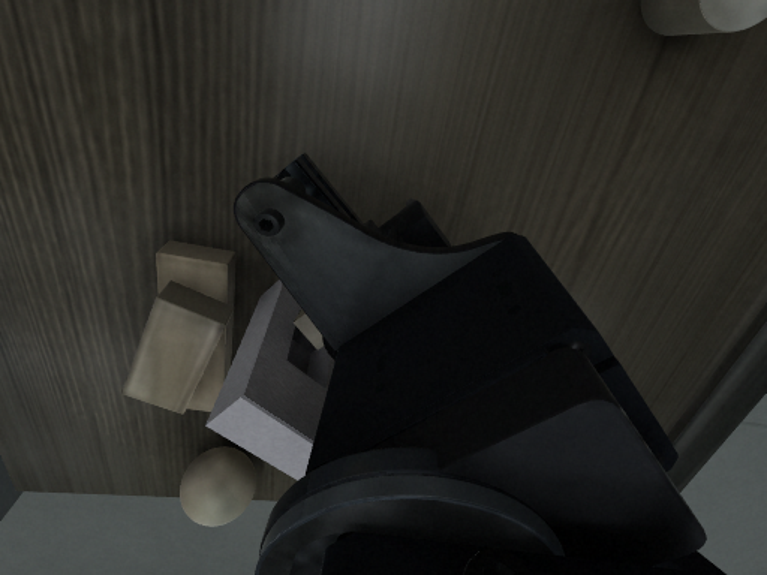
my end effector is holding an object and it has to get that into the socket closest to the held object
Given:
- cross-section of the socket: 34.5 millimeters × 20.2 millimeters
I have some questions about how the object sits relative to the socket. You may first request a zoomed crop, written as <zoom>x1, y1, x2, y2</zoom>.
<zoom>180, 260, 360, 440</zoom>
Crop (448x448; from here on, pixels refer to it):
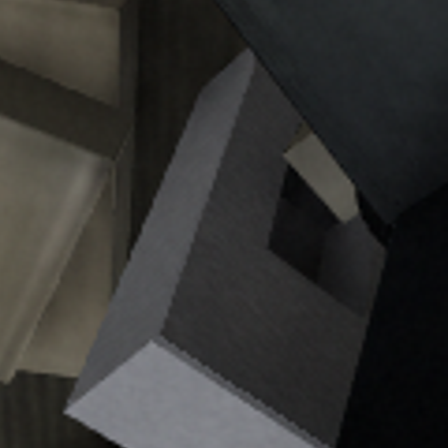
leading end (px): x=336, y=149
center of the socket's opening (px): x=329, y=215
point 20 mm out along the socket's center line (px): x=414, y=147
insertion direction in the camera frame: [-0.74, 0.59, 0.31]
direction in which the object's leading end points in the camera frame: [-0.79, 0.54, 0.31]
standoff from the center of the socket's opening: 8.9 mm
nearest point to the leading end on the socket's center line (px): x=366, y=186
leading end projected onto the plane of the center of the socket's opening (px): x=299, y=179

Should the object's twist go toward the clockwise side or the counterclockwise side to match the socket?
counterclockwise

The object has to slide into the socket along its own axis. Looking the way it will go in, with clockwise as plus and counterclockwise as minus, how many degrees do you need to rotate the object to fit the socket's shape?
-11°

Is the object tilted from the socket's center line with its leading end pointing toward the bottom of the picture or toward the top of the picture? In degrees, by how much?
up, 4 degrees

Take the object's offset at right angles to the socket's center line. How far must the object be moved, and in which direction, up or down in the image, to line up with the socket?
7.9 mm down
